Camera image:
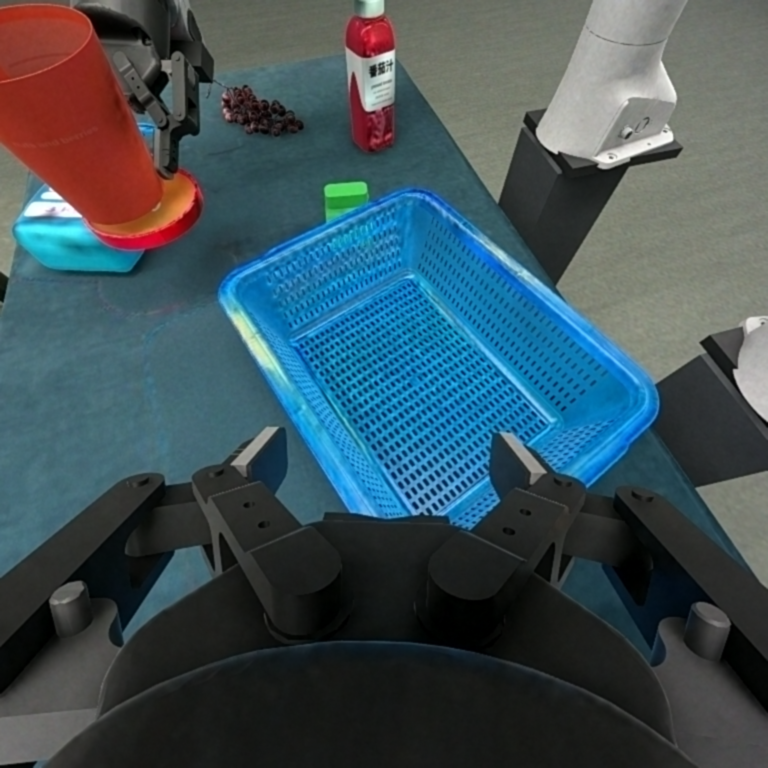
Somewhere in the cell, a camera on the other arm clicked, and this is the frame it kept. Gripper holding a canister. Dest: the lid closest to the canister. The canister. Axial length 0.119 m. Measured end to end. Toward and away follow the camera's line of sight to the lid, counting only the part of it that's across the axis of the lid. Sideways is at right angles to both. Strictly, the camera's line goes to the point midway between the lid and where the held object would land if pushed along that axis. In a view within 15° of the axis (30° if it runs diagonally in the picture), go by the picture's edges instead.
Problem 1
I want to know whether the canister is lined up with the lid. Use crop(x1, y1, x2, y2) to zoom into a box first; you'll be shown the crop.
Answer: crop(0, 20, 320, 340)
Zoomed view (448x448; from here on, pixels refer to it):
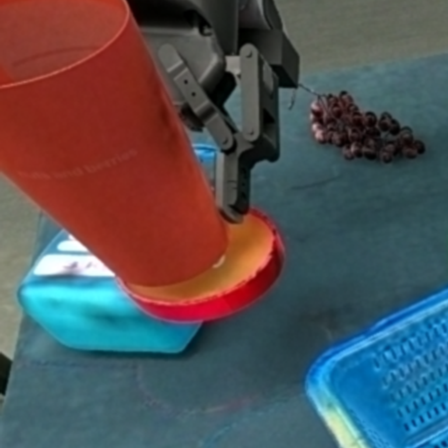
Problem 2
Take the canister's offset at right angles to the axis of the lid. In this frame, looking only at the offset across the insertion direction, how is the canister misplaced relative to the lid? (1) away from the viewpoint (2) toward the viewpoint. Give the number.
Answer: 2
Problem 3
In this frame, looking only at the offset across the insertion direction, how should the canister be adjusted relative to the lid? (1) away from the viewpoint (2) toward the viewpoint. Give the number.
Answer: 1
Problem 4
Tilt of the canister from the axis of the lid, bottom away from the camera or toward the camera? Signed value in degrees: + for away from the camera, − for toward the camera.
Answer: 2
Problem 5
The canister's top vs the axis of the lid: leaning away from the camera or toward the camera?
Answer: Toward
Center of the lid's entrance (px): [196, 249]
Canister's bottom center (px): [171, 246]
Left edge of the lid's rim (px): [121, 281]
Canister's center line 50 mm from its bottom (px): [117, 173]
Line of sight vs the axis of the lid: 60 degrees
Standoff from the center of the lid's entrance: 11 mm
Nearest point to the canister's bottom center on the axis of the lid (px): [187, 236]
